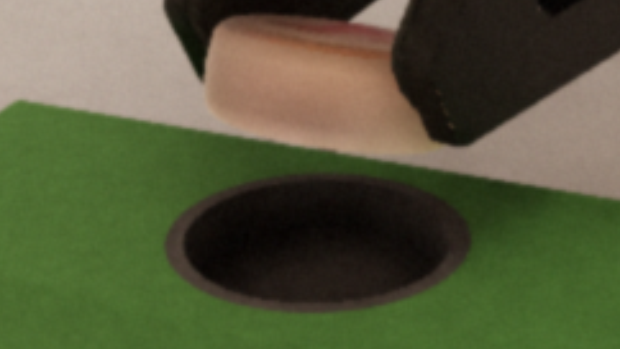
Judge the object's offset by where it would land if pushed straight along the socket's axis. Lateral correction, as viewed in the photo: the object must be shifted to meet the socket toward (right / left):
Left
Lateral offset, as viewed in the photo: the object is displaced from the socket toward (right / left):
Right
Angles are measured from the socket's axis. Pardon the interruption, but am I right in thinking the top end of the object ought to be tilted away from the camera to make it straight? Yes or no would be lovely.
No
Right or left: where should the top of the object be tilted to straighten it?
left
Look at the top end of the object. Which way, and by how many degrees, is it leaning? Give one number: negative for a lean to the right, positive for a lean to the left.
-10°
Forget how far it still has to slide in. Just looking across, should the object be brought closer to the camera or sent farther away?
closer
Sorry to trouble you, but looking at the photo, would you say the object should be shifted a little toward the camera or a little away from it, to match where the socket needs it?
toward
